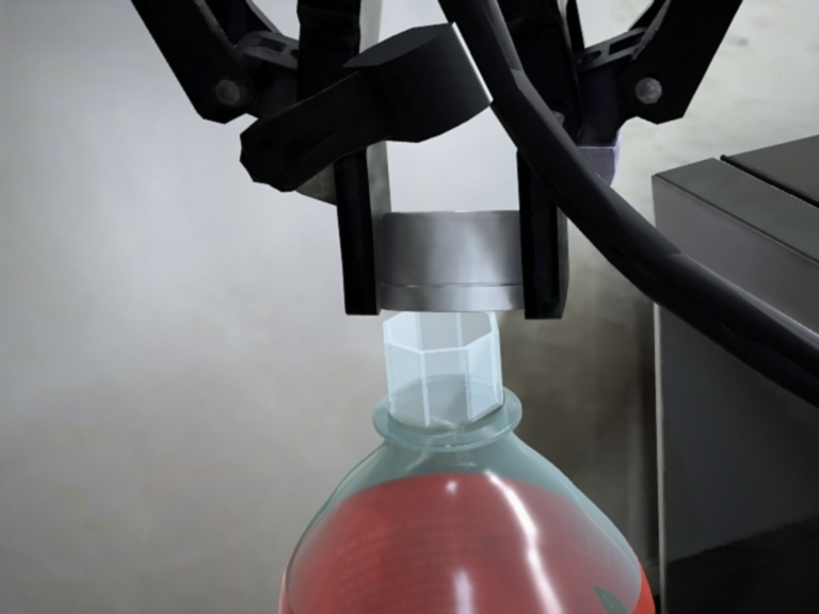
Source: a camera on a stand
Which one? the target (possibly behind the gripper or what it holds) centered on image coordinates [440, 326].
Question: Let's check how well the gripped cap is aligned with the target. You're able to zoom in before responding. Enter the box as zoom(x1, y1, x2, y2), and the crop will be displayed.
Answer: zoom(290, 150, 540, 400)
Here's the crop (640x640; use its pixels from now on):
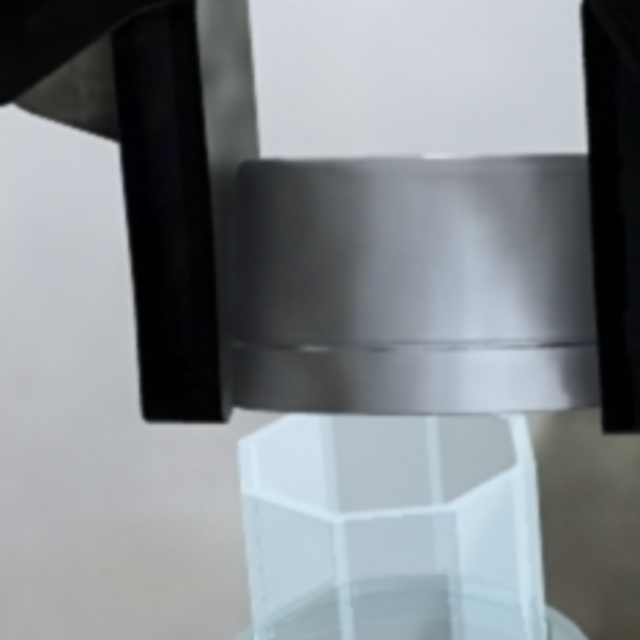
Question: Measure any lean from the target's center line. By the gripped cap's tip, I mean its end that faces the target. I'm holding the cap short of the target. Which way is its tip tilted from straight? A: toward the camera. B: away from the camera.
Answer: A
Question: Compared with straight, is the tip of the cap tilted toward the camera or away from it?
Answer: The tip is tilted 21° toward the camera.
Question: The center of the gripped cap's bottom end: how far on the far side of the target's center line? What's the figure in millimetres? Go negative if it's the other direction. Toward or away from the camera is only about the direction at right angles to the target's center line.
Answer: -3.8
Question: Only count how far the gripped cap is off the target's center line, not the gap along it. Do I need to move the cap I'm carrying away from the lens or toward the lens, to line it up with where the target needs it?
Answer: I need to move it away from the lens.
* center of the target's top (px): (386, 452)
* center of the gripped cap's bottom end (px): (423, 404)
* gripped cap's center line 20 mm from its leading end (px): (421, 156)
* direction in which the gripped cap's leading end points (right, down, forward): [0.01, 1.00, 0.06]
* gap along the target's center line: 5.8 mm
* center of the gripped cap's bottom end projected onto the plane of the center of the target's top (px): (427, 469)
